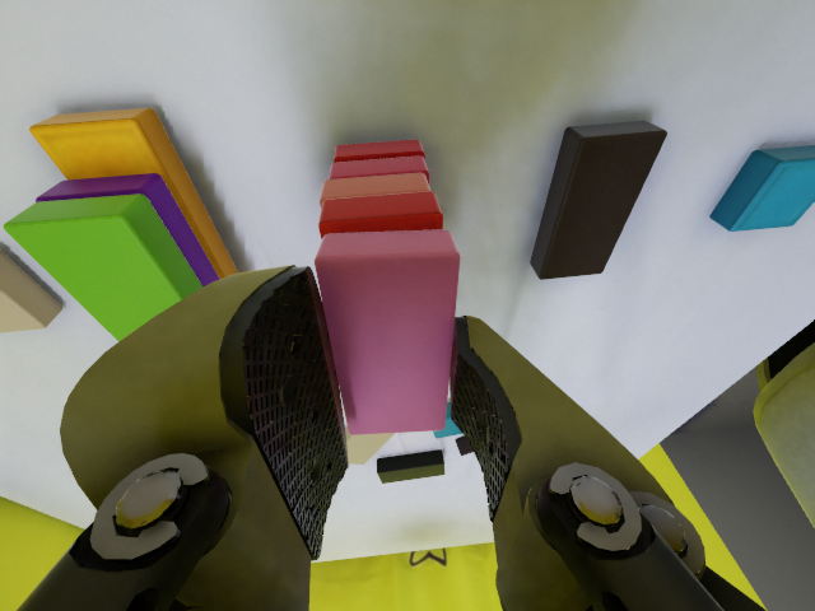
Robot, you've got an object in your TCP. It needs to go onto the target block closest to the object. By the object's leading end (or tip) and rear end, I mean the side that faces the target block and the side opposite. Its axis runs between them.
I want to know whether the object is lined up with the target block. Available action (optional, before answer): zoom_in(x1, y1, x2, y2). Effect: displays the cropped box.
zoom_in(210, 160, 510, 460)
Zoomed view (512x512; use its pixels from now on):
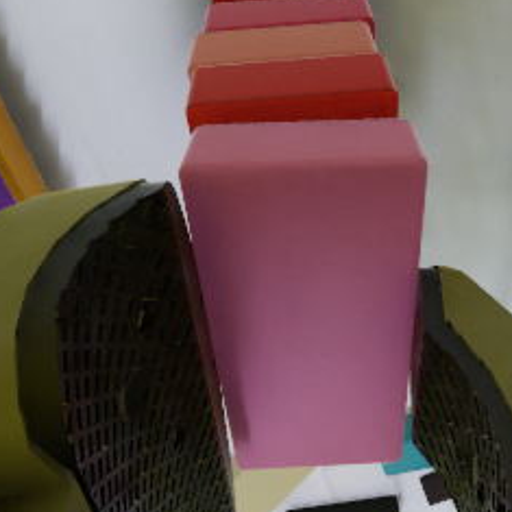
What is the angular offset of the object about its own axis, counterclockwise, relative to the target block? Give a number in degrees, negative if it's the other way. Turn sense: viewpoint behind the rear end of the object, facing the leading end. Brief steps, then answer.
Across its leading end, its midline runs from [222, 295] to [401, 288]
Matched to the target block, that would run from [222, 297] to [401, 286]
So it's rolled about 2° clockwise
Answer: -2
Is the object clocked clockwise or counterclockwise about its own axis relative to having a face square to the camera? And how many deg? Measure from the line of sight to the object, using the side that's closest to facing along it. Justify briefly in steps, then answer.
Across its leading end, its midline runs from [222, 295] to [401, 288]
Square to the camera, that would run from [221, 294] to [401, 289]
So it's rolled about 1° counterclockwise
Answer: 1° counterclockwise
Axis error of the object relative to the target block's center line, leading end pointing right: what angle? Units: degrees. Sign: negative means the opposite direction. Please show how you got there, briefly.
Leading end at [312, 291]
10 mm back along its center line: [313, 335]
If it were straight, that would be at [316, 342]
The difference has a component of 3.0 px left
At about 6.72 px/mm, that's 3.0 / 6.72 = 0.4 mm
Its rear end leans asin(0.4 / 10) = 2° that way, so its leading end points right
Answer: 2
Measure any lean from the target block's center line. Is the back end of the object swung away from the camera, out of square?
No
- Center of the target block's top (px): [308, 255]
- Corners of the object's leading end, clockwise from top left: [191, 122], [413, 114], [393, 406], [242, 413]
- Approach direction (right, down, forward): [-0.10, -0.70, 0.71]
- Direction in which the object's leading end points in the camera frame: [-0.05, -0.59, 0.81]
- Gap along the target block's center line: 7.7 mm
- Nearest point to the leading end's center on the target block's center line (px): [311, 289]
